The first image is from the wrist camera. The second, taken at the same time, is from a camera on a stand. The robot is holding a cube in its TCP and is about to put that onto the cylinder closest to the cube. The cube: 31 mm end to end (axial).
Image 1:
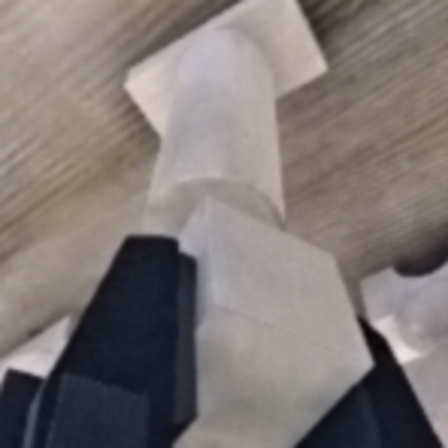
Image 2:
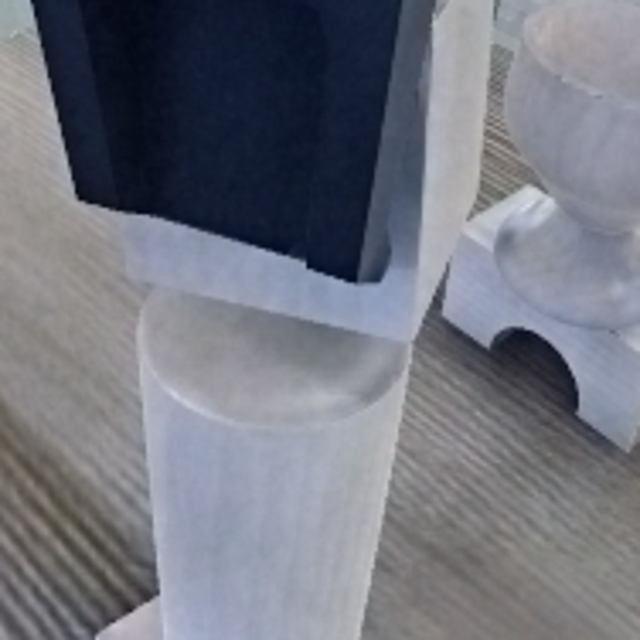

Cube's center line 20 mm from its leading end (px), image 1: (242, 349)
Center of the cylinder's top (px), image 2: (275, 323)
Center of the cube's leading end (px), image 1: (233, 280)
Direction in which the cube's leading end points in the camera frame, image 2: [0.05, 0.76, 0.65]
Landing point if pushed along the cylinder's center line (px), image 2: (309, 293)
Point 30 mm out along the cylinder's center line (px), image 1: (205, 339)
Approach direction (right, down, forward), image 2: [0.01, 0.70, 0.72]
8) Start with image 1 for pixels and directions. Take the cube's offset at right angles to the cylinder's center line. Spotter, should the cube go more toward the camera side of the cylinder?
Yes
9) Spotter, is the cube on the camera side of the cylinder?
No
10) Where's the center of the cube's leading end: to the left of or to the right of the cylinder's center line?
Right
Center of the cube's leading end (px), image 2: (313, 233)
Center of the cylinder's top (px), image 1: (213, 238)
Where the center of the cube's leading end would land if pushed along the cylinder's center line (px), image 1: (234, 255)
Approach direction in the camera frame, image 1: [-0.01, -0.64, 0.77]
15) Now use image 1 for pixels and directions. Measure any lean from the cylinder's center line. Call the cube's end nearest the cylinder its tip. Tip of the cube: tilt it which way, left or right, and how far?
5° to the right
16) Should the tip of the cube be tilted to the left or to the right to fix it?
The tip should be tilted to the right.
